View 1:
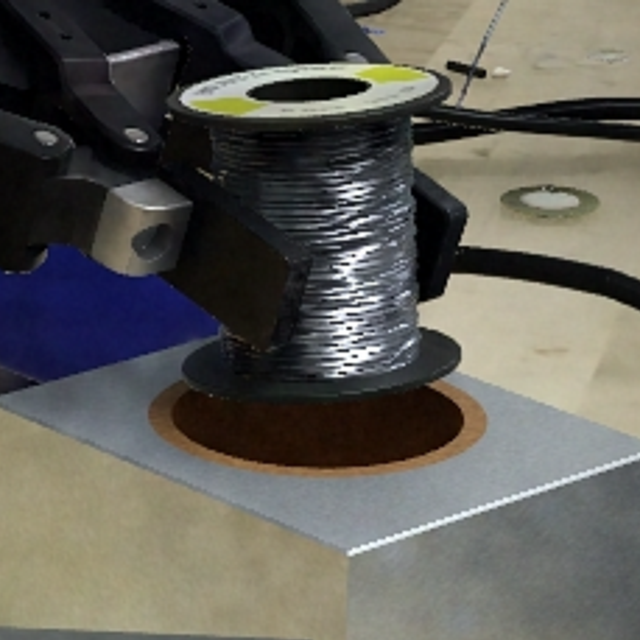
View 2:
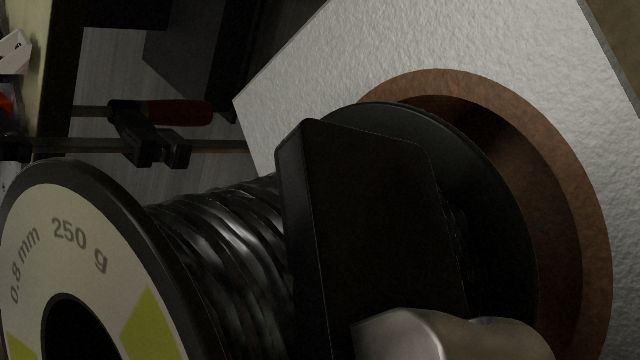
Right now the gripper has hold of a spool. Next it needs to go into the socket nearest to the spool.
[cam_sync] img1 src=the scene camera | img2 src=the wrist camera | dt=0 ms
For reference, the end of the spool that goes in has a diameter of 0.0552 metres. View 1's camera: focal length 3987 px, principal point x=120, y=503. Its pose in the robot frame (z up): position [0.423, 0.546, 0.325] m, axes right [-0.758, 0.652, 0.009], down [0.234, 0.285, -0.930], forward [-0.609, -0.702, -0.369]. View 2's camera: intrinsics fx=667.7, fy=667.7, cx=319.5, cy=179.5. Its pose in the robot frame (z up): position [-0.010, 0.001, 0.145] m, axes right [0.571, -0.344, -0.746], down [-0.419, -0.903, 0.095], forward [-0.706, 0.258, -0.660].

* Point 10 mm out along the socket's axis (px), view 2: x=393, y=264
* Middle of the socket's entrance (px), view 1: x=317, y=415
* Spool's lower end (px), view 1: x=321, y=366
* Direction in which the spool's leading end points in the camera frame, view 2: [0.70, -0.19, 0.69]
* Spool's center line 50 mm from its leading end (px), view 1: x=306, y=116
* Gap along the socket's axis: 11 mm
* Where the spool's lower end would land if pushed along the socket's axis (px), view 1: x=320, y=417

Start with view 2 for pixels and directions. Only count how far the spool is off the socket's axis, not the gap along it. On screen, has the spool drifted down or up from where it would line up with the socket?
Up

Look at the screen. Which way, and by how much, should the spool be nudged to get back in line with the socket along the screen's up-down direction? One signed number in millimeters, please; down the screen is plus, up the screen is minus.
+1 mm

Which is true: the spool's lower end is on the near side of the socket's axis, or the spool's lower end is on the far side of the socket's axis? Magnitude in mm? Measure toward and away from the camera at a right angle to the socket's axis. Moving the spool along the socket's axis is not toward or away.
0 mm

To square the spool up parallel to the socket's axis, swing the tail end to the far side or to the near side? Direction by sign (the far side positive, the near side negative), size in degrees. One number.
2

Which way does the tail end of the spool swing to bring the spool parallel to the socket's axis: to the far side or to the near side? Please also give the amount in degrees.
Far side, 2°
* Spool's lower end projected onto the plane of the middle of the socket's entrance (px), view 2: x=429, y=250
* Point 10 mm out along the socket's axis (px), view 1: x=319, y=368
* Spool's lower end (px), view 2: x=389, y=260

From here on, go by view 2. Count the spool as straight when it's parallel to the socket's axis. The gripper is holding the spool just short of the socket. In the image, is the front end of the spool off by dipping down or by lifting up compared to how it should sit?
up

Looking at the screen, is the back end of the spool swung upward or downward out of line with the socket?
downward
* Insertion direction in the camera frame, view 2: [0.75, -0.10, 0.66]
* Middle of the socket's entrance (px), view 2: x=430, y=254
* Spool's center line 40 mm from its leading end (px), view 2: x=198, y=344

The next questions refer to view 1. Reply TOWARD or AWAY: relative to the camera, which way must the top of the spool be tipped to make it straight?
TOWARD

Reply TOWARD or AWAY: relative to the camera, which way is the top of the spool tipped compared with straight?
AWAY
